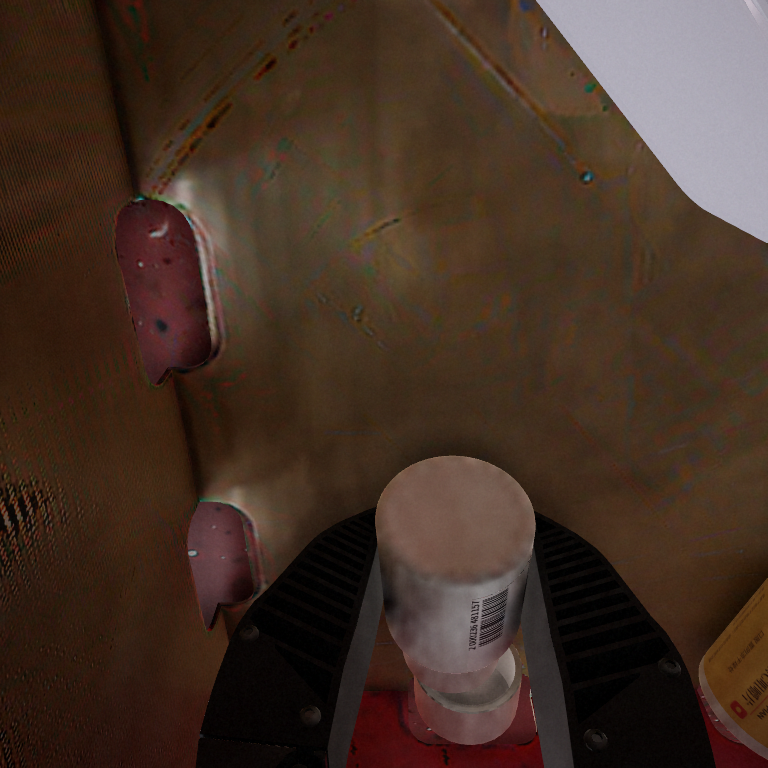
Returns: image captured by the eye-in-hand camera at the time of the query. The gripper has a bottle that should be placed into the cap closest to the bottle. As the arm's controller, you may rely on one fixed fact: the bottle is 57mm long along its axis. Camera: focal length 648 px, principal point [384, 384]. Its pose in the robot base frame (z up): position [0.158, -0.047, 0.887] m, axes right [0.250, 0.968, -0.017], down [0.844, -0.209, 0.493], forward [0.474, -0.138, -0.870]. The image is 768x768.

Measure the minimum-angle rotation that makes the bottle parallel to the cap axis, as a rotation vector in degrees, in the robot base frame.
[-3, -11, -1]
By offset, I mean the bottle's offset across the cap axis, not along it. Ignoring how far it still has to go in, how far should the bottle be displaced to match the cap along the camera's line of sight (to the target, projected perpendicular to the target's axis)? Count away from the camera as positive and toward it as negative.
+3.0 mm
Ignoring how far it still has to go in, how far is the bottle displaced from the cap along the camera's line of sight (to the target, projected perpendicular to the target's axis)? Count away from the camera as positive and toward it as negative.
-3.0 mm
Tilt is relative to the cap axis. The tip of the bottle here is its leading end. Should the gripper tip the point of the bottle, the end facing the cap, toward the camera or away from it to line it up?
Toward the camera
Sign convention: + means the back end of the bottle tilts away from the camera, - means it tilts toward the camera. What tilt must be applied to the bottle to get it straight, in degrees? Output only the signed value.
+12
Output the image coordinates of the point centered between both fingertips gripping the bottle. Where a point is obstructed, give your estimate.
[453, 544]
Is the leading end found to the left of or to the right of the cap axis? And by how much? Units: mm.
4.7 mm left
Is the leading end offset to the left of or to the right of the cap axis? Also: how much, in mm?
4.7 mm left
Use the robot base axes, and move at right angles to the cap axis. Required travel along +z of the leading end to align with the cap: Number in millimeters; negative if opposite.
-2.4
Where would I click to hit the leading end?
[450, 643]
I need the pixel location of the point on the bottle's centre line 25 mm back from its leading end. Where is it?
[452, 593]
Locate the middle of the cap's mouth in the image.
[467, 662]
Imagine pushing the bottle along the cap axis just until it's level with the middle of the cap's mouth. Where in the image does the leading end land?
[449, 670]
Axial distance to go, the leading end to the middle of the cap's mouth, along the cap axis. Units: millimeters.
10.8 mm
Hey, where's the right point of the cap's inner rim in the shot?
[515, 667]
